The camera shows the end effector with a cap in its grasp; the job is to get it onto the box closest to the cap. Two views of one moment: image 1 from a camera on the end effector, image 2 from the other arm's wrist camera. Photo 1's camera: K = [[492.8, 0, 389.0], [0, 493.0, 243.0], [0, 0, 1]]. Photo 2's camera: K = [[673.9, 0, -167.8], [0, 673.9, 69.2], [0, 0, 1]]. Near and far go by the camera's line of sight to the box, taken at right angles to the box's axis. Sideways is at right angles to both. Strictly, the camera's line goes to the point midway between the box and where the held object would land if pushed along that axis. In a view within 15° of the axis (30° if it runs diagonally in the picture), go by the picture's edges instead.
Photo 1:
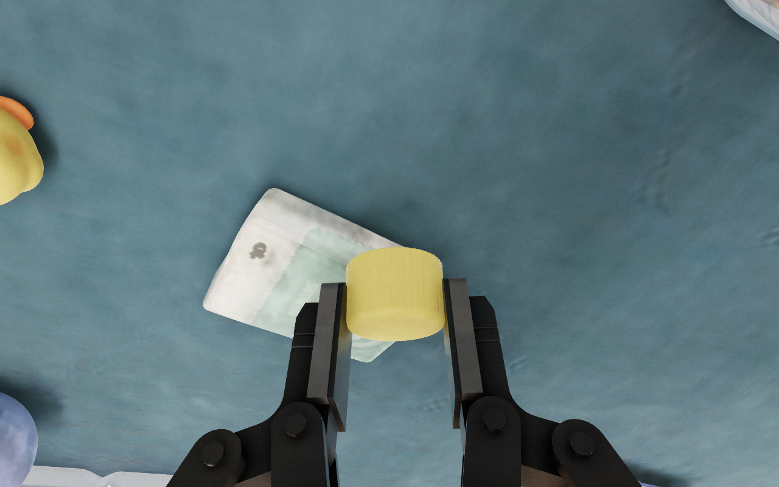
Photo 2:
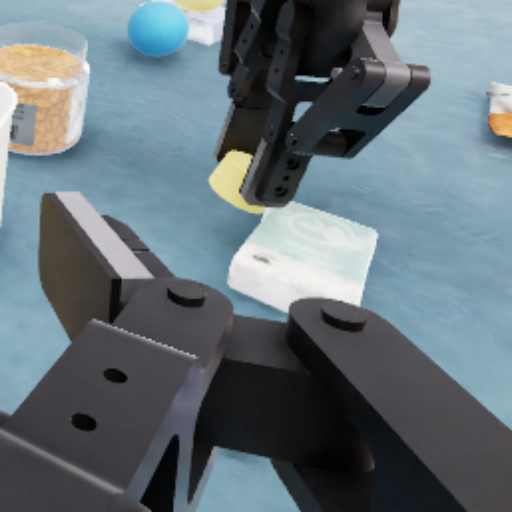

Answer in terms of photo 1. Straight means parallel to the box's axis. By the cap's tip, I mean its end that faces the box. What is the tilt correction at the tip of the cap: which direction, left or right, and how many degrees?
Right, 2°

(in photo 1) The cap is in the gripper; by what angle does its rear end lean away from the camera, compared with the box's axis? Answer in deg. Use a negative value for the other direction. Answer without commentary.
20

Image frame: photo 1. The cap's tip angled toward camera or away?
toward

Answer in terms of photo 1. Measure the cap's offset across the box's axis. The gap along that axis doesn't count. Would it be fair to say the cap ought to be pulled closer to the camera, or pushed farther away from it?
pushed

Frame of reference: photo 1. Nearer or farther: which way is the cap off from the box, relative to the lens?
Nearer
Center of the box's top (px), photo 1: x=319, y=306
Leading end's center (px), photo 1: x=394, y=267
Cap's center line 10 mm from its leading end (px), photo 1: x=395, y=297
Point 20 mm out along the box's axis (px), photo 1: x=313, y=352
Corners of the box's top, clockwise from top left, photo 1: x=249, y=222, x=439, y=302, x=369, y=367, x=199, y=310
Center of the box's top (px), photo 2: x=309, y=242
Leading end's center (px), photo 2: x=235, y=194
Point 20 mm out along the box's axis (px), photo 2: x=320, y=210
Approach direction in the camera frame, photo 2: [0.03, 0.91, 0.42]
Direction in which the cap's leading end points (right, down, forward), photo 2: [-0.31, 0.84, 0.44]
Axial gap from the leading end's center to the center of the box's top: 7.7 mm
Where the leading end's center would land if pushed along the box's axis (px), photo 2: x=232, y=206
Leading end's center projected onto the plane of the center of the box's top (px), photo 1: x=393, y=250

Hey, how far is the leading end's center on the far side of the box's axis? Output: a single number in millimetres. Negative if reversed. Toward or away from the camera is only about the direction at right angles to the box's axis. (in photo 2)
11.9

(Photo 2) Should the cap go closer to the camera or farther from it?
Closer
